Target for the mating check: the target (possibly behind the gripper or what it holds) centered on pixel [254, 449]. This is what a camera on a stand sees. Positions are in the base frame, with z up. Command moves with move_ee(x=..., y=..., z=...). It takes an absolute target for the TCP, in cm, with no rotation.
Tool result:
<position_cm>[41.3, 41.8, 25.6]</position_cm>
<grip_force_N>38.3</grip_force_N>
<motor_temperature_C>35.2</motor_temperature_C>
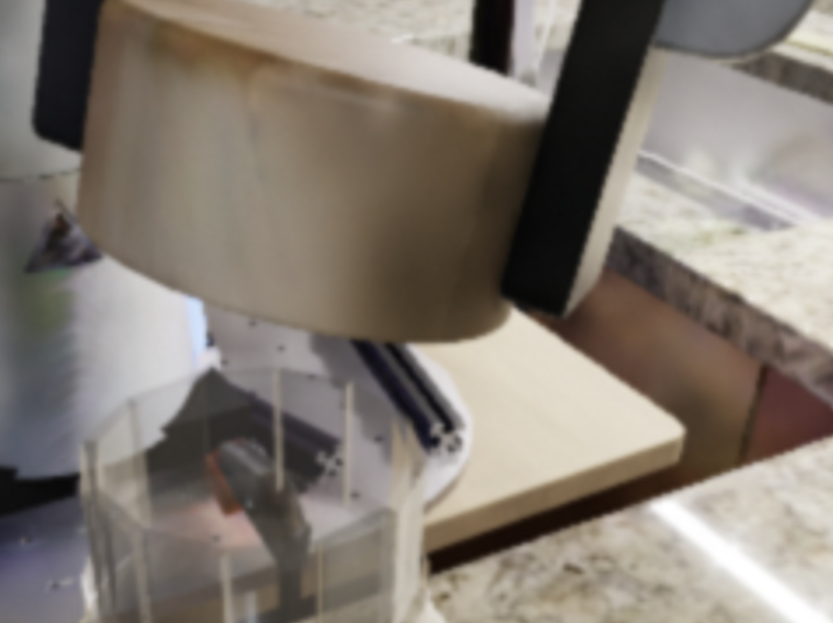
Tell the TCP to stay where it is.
move_ee(x=41.3, y=41.8, z=25.6)
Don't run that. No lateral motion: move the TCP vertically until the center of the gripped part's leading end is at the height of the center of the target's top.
move_ee(x=41.3, y=41.8, z=23.0)
